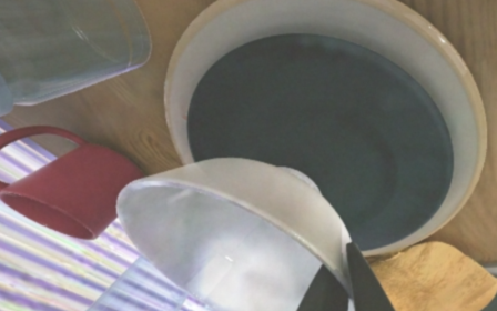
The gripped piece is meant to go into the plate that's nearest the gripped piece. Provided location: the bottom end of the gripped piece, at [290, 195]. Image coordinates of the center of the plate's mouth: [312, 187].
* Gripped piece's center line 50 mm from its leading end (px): [261, 239]
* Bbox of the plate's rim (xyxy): [202, 59, 440, 250]
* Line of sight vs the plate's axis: 46°
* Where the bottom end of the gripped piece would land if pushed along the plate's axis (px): [292, 191]
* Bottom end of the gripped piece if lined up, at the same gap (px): [311, 192]
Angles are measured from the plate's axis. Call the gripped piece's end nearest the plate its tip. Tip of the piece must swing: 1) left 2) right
1
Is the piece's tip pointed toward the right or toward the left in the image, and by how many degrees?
Toward the right, 7°
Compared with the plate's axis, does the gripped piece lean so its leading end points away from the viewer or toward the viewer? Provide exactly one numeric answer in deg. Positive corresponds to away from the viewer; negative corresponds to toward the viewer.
3
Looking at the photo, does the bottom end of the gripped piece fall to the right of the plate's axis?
No
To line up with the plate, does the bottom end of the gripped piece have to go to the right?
Yes
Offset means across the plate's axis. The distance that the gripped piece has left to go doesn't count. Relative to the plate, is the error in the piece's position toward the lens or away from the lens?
Away from the lens
